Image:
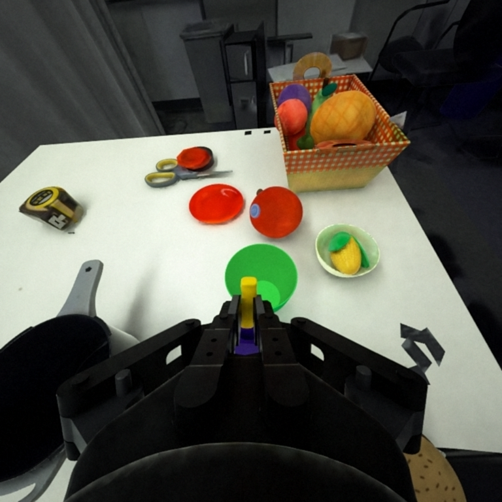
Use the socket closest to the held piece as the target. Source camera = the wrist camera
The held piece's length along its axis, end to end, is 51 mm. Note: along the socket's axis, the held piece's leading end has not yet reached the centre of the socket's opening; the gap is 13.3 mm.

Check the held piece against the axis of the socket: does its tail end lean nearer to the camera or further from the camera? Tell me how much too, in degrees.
nearer, 5 degrees

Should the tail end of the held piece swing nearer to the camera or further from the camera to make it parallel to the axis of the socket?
further

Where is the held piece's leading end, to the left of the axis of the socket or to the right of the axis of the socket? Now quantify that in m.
left, 0.002 m

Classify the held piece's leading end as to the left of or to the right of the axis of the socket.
left

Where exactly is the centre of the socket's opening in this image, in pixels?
[247, 334]

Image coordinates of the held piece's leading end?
[247, 324]

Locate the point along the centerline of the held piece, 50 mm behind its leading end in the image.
[248, 281]

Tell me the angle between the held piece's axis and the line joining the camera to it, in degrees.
37 degrees

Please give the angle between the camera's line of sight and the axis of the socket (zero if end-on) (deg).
39 degrees

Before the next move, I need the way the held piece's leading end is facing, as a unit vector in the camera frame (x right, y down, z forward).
[-0.04, 0.85, 0.53]

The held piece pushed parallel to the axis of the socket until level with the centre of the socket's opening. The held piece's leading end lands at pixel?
[246, 334]

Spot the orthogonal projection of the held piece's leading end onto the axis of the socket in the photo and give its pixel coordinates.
[248, 324]

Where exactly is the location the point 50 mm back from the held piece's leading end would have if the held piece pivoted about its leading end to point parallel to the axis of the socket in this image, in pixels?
[250, 278]

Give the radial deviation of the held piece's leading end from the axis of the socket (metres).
0.002 m
